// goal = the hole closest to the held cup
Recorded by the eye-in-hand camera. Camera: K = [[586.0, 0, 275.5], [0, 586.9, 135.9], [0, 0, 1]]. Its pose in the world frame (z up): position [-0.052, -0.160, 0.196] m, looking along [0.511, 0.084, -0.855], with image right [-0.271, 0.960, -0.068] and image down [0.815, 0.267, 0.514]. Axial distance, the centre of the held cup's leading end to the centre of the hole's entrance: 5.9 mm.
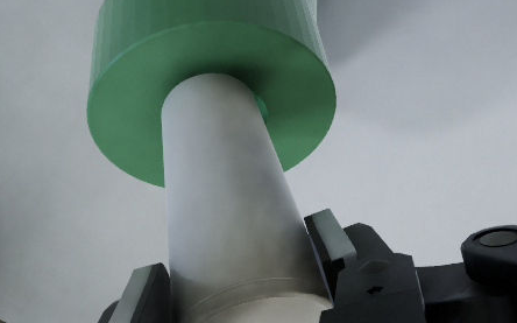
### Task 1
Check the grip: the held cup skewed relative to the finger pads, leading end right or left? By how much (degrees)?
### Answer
Left, 1.0°
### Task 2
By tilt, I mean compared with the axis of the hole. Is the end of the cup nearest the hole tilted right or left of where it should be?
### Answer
left
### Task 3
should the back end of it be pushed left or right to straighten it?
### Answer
left
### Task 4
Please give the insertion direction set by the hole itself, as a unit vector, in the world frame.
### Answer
[-0.25, -0.28, -0.93]
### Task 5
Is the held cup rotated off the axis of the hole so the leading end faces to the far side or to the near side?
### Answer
Far side
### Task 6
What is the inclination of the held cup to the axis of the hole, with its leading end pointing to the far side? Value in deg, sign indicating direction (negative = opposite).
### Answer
8.3
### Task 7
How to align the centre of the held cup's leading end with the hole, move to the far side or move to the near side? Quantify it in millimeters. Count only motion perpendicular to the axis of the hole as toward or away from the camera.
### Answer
Far side, 11.0 mm
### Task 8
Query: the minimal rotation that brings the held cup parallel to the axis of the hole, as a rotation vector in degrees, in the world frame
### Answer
[2, 9, -3]
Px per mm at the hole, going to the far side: 2.1
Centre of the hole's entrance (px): (215, 121)
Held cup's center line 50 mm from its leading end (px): (237, 239)
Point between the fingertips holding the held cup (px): (246, 268)
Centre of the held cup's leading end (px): (209, 111)
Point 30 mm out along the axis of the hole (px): (223, 197)
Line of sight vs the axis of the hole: 47.7°
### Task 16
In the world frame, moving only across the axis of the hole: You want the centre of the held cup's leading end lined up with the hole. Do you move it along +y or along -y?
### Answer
+y
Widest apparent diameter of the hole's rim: 106 px
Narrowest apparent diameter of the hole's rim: 71 px
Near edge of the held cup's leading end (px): (204, 72)
